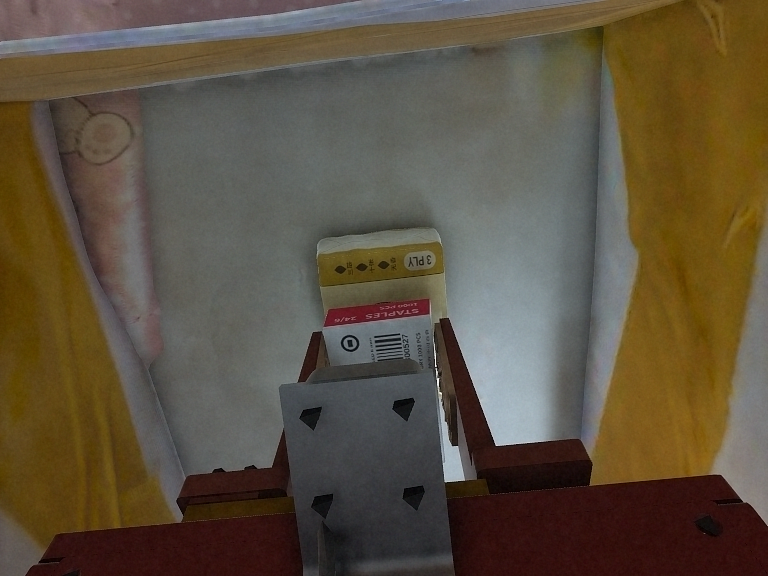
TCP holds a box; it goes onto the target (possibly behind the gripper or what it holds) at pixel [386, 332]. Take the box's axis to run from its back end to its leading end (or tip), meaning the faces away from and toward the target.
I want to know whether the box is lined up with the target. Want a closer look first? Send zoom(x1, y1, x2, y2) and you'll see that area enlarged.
zoom(280, 170, 580, 470)
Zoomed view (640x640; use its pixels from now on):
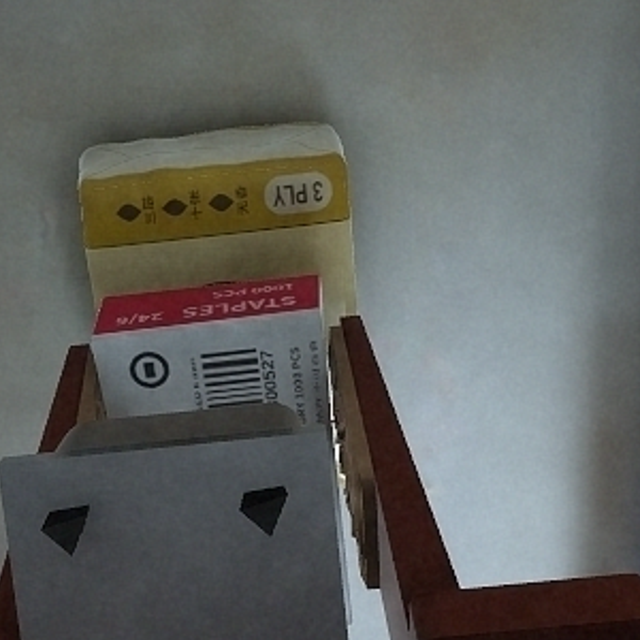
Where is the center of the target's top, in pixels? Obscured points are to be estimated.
[228, 345]
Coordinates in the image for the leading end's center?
[231, 443]
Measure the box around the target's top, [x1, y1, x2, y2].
[84, 169, 359, 492]
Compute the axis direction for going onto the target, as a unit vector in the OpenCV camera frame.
[-0.01, -0.38, 0.92]
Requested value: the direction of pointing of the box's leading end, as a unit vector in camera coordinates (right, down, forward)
[-0.01, -0.44, 0.90]
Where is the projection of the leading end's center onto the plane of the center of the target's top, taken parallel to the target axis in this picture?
[229, 391]
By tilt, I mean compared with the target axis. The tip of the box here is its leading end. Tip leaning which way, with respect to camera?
Toward the camera.
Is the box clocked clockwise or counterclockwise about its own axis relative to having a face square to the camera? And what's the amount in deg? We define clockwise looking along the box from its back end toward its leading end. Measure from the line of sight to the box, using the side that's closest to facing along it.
counterclockwise, 5 degrees
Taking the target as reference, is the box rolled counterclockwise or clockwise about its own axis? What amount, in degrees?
0 degrees
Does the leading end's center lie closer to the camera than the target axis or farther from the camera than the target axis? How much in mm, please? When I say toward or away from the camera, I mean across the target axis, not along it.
farther, 10.6 mm
